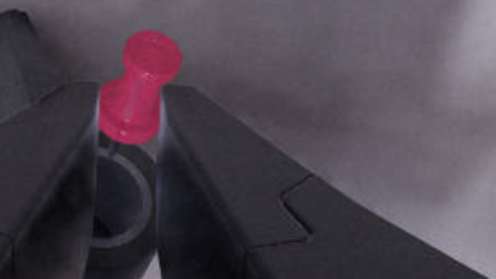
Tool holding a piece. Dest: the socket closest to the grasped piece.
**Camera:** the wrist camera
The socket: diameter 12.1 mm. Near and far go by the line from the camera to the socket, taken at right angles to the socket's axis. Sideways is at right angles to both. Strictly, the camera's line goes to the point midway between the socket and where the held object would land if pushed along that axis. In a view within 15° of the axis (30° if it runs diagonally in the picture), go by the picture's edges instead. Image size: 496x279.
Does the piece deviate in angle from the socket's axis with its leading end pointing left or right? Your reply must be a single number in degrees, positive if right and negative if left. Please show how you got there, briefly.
Leading end at (107, 162)
20 mm back along its center line: (146, 69)
If it were straight, that would be at (148, 70)
The difference has a component of 2.2 px left
At about 8.68 px/mm, that's 2.2 / 8.68 = 0.3 mm
Its rear end leans asin(0.3 / 20) = 1° that way, so its leading end points right
Final answer: 1
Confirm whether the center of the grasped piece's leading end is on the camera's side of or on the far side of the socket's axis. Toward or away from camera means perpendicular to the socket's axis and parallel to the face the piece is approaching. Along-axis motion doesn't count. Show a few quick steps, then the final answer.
Leading end at (107, 162), socket at (96, 195)
Gap along the axis ≈ 1.1 mm
Pushed straight in, it lands at (105, 167)
Its miss has a component of 29.3 px away from the camera
Scale that way ≈ 6.5 px/mm
Offset = 29.3 / 6.5 = 4.5 mm
Final answer: far side
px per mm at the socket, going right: 7.9
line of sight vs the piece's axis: 35 degrees
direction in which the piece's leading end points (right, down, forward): [-0.24, 0.63, 0.74]
